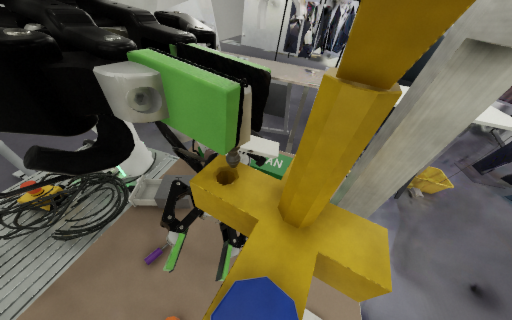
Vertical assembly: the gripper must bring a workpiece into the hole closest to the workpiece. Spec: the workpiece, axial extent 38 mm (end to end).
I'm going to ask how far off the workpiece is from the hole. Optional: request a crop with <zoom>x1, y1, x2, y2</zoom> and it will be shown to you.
<zoom>190, 120, 290, 220</zoom>
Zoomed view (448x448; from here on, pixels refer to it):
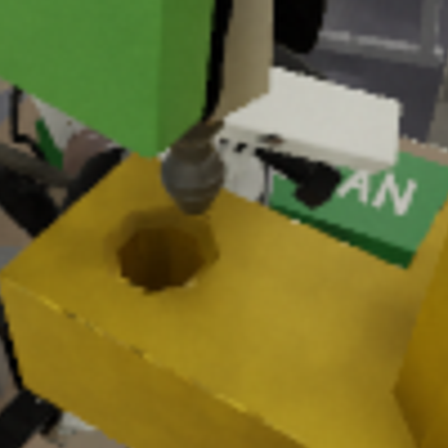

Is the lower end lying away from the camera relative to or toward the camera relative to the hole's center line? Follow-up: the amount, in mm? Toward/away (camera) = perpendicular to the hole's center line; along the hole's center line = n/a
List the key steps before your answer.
Lower end at (194, 205), hole at (160, 248)
Gap along the axis ≈ 1.4 mm
Pushed straight in, it lands at (194, 213)
Its miss has a component of 34.0 px away from the camera
Scale that way ≈ 6.62 px/mm
Offset = 34.0 / 6.62 = 5.1 mm
Answer: Away, 5.1 mm

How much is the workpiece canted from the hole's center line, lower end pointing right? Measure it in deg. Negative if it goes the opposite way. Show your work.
Lower end at (194, 205)
10 mm back along its center line: (191, 133)
If it were straight, that would be at (196, 136)
The difference has a component of 4.7 px left
At about 9.74 px/mm, that's 4.7 / 9.74 = 0.5 mm
Its top leans asin(0.5 / 10) = 3° that way, so its lower end points right
Answer: 3
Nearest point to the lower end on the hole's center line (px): (160, 239)
